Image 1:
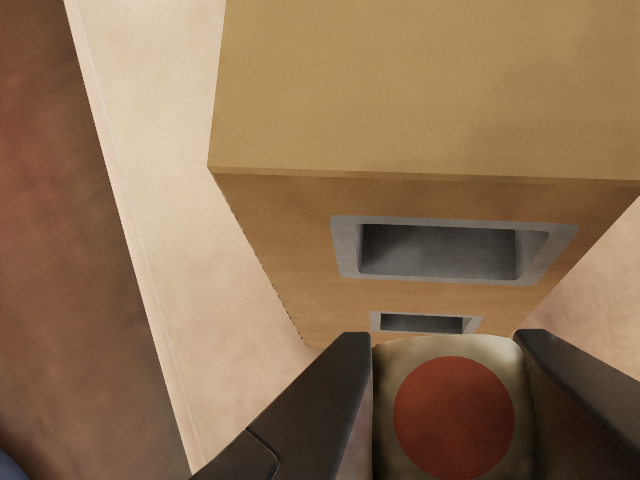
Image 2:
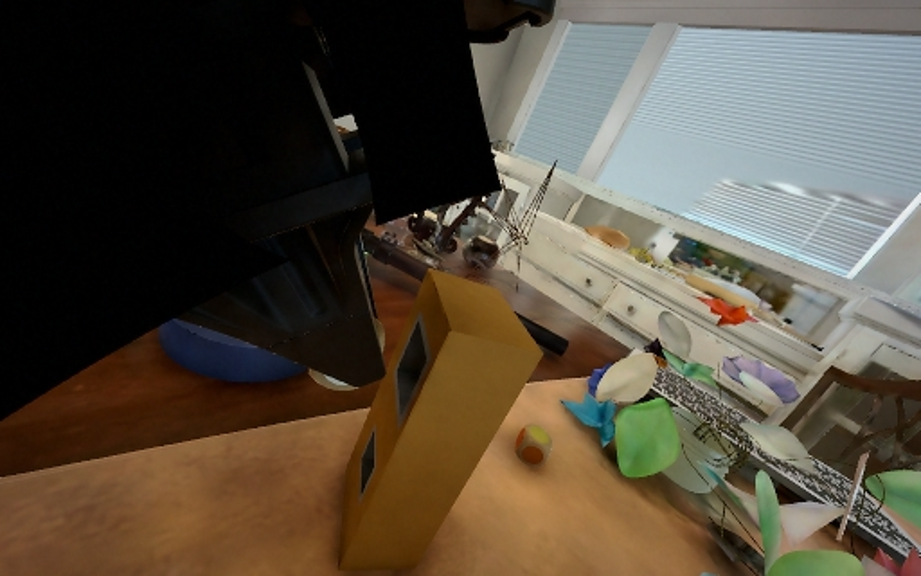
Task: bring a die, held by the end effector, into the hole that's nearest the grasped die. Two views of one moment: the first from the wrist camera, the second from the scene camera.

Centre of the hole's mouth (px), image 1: [443, 254]
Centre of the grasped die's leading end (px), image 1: [440, 345]
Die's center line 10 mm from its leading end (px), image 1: [445, 417]
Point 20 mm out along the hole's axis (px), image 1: [441, 389]
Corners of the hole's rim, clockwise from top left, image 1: [353, 223], [553, 230], [518, 280], [358, 273]
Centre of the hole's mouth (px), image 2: [410, 365]
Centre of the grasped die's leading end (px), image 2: [376, 352]
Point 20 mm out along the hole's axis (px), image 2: [358, 355]
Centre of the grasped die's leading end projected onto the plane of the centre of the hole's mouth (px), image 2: [412, 359]
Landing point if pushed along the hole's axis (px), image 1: [442, 249]

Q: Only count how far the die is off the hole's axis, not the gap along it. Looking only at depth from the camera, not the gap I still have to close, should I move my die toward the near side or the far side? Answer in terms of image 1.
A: Toward the far side.

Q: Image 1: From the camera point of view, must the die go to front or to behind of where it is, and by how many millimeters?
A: To behind, 2.7 mm

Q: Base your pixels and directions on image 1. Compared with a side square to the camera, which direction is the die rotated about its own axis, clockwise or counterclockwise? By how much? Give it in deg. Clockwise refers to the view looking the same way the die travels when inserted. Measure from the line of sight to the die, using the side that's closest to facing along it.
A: 5 degrees clockwise

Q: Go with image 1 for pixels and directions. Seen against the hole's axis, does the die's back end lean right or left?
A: Right

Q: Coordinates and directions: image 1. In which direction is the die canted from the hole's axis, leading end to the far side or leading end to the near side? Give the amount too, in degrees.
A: 1 degree to the near side
